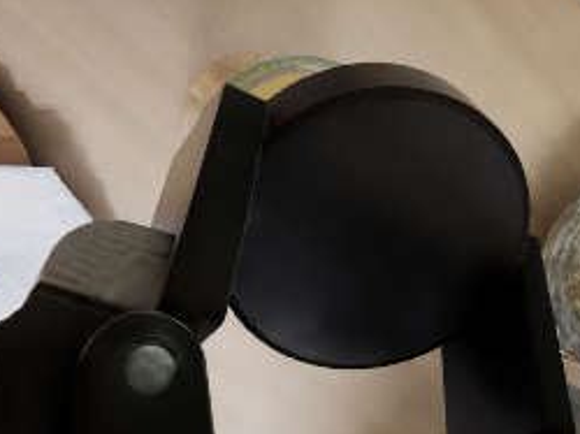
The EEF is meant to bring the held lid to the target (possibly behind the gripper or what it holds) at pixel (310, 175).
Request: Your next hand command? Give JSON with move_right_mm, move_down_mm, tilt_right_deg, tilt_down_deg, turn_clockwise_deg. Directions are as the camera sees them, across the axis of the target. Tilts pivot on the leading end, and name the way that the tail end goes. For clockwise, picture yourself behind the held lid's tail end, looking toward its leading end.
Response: {"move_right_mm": -4.1, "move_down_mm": -0.6, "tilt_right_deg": 4, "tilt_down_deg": -14, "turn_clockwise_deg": 0}

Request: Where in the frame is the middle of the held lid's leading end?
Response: (364, 206)

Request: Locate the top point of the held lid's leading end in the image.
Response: (372, 61)

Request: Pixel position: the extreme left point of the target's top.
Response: (194, 182)

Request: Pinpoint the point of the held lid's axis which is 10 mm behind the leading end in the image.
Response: (377, 236)

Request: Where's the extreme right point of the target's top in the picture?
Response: (414, 168)

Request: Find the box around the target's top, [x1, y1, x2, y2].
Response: [196, 63, 413, 279]

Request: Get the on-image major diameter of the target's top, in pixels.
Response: 224

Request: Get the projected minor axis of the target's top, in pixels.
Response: 212

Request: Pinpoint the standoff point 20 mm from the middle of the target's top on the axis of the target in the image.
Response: (333, 197)

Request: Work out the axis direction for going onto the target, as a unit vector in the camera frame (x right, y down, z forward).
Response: [-0.30, -0.18, 0.94]

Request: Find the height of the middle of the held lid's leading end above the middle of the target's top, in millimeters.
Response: 25

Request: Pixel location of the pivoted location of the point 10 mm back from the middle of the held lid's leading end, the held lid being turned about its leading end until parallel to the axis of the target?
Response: (382, 222)

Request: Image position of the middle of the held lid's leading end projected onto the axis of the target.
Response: (341, 204)

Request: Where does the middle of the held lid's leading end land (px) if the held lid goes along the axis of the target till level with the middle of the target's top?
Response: (329, 176)
